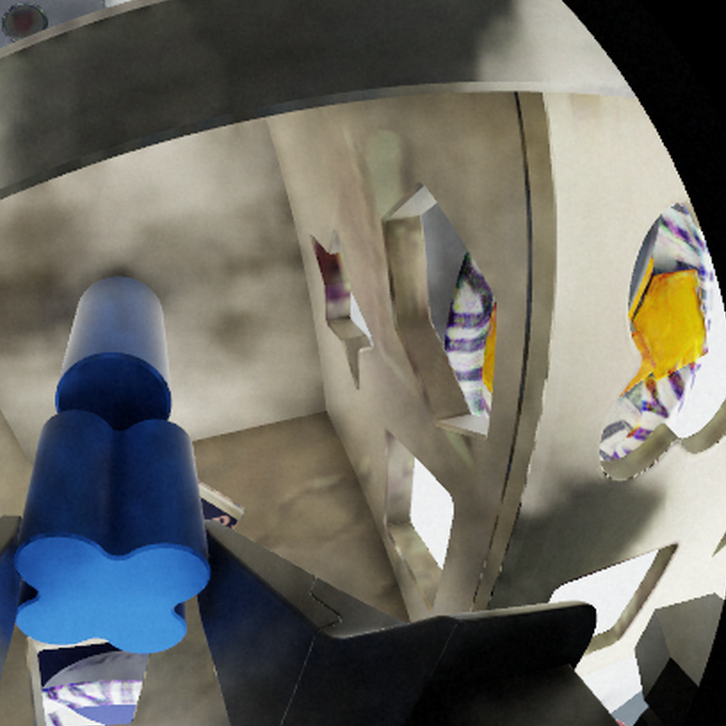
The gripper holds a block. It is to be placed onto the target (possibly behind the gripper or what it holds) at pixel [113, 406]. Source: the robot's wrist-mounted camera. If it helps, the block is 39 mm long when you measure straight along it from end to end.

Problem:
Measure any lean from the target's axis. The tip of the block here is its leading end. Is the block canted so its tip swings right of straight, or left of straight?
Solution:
Left

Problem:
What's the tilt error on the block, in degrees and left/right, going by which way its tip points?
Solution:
2° left

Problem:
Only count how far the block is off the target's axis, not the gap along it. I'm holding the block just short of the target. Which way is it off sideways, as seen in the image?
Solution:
Right.

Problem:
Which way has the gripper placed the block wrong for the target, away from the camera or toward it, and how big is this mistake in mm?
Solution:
Away from the camera, 14.0 mm.

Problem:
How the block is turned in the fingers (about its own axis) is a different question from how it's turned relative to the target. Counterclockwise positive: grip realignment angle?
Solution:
+3°
